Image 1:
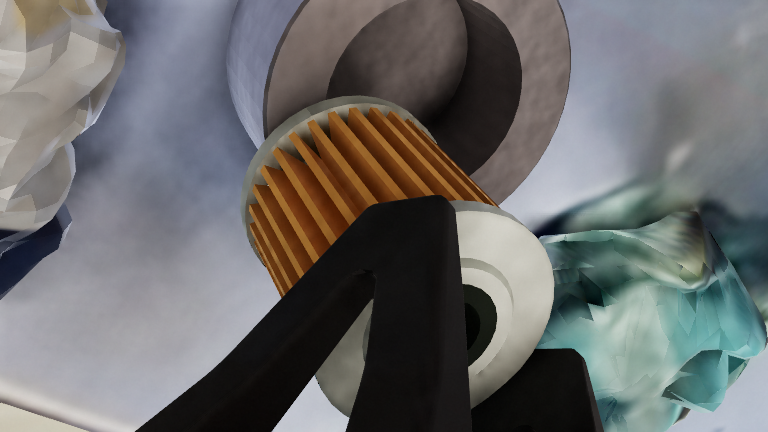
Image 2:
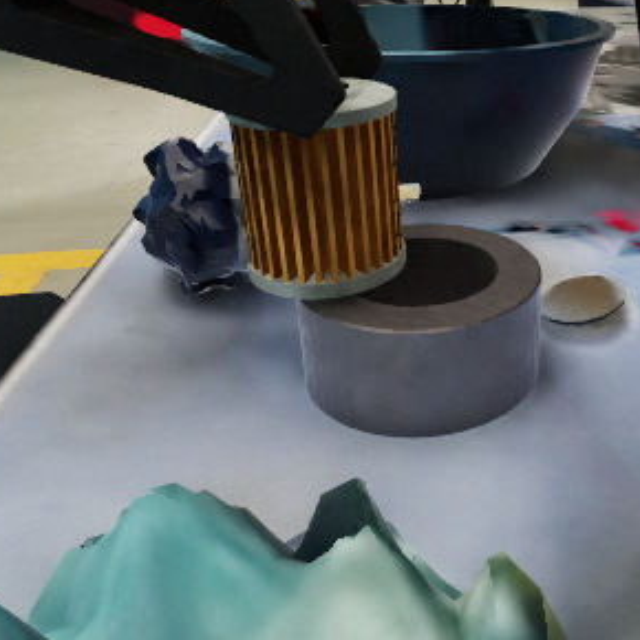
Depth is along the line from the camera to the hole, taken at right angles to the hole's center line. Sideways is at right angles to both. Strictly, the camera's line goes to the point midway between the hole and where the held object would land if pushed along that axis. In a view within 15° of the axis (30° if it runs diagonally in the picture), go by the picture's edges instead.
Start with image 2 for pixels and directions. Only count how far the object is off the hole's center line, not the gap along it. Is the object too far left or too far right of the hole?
left
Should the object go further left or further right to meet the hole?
right
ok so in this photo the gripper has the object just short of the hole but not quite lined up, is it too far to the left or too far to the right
too far to the left
